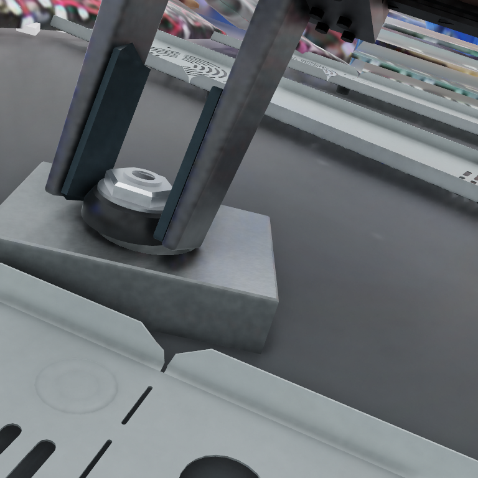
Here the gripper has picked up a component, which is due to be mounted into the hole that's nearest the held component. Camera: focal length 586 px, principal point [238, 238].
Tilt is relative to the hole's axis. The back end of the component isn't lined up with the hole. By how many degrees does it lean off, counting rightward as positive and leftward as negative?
+2°
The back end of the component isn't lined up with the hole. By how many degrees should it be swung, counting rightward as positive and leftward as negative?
-2°
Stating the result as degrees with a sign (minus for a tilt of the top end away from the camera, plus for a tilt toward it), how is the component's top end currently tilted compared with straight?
-3°
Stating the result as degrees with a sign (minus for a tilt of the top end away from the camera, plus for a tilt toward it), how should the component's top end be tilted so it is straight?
+3°
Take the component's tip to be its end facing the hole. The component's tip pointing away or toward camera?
toward
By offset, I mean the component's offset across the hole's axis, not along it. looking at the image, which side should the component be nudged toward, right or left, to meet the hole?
right
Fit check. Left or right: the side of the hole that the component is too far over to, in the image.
Left
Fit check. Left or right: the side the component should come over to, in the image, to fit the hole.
Right
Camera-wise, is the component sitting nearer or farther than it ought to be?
nearer
